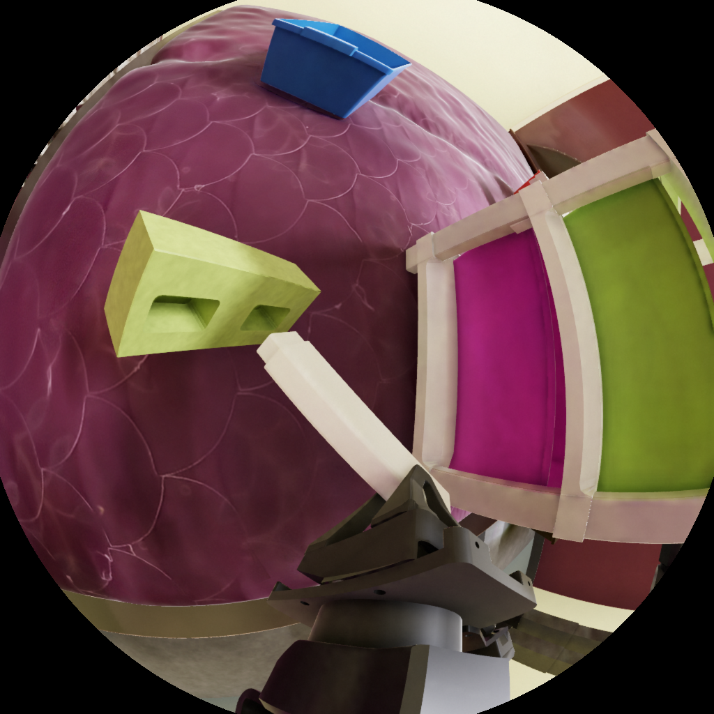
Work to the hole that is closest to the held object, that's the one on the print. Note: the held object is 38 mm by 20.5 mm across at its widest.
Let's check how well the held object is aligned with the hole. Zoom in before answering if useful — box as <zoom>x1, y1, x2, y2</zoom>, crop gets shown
<zoom>190, 260, 450, 520</zoom>
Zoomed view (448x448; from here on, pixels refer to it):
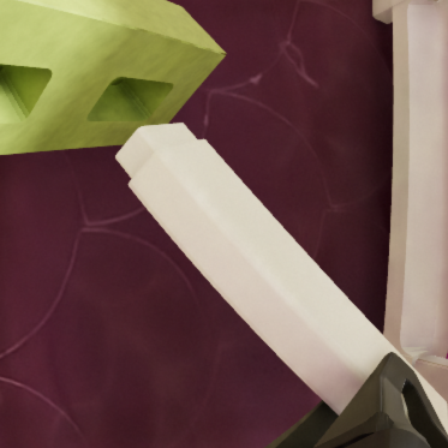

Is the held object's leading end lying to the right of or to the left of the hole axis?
Left

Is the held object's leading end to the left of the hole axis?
Yes

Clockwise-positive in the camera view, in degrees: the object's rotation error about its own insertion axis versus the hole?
2.1°

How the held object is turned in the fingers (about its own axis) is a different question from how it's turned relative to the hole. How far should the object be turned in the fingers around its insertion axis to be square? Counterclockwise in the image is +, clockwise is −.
2.8°

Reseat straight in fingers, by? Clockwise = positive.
-2.8°

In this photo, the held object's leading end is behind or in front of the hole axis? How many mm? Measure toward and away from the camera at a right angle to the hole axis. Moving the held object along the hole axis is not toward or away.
0.4 mm in front

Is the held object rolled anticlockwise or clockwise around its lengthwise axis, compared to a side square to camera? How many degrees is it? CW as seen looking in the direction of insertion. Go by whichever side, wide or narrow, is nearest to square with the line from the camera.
26.6° anticlockwise

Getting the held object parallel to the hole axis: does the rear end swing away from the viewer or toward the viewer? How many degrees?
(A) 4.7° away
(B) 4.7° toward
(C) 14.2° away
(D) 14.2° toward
B

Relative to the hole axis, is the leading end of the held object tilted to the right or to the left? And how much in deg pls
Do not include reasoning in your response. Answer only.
1.1° left

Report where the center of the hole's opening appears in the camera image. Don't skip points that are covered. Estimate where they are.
x=132, y=101

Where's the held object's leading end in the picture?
x=151, y=139

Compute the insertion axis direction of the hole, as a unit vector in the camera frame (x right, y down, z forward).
[-0.66, -0.73, 0.16]

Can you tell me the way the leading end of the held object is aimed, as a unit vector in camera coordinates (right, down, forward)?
[-0.67, -0.74, 0.07]

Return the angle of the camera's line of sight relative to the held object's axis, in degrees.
71.5

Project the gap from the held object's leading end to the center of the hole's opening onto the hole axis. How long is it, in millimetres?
18.0 mm

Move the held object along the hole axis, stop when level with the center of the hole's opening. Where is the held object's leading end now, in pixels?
x=125, y=106
